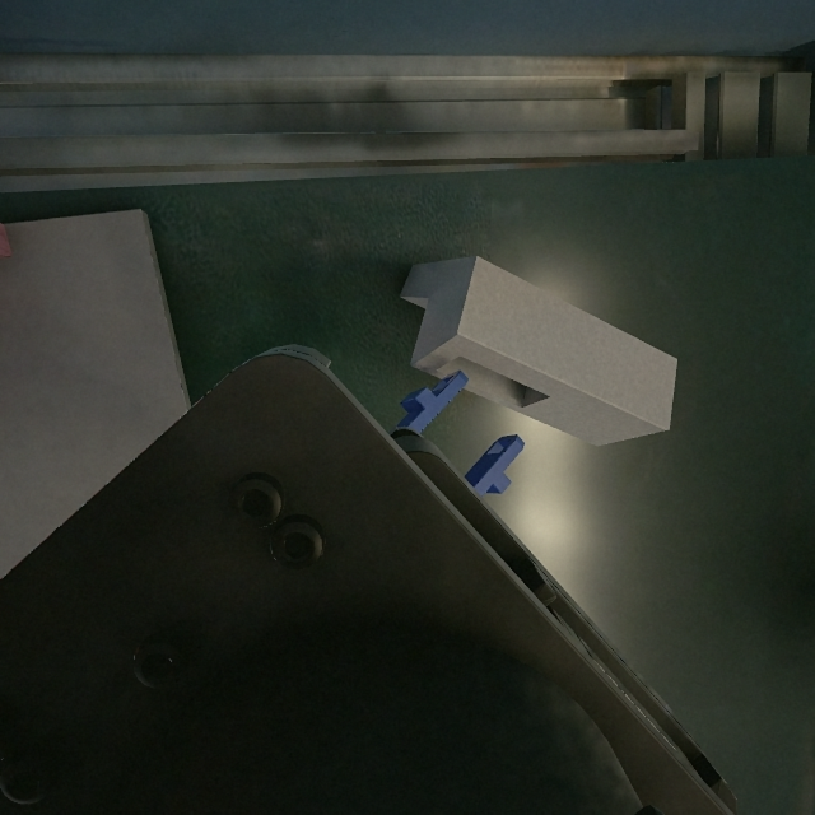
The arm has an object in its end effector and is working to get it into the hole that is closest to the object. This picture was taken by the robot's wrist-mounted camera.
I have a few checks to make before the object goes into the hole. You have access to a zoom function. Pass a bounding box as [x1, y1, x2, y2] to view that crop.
[380, 300, 600, 520]
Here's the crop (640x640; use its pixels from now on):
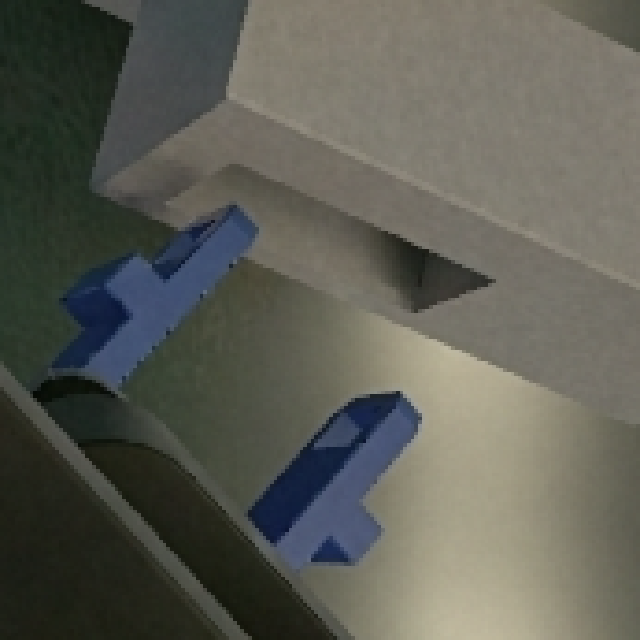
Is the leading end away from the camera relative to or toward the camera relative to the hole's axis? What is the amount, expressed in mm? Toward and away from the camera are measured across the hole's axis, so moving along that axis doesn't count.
0.0 mm
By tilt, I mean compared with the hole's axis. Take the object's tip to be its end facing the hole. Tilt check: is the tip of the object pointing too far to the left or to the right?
right
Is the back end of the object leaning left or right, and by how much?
Left, 27°
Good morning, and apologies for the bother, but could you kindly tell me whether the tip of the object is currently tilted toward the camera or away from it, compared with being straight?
Away
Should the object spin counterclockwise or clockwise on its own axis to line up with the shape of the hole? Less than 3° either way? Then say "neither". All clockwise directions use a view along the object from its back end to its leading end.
neither
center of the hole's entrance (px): [329, 242]
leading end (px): [310, 315]
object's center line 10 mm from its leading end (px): [250, 381]
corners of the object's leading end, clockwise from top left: [194, 218], [240, 198], [430, 416], [374, 423]
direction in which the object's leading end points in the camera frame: [0.66, -0.67, 0.33]
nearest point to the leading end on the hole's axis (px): [312, 315]
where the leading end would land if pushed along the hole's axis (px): [327, 242]
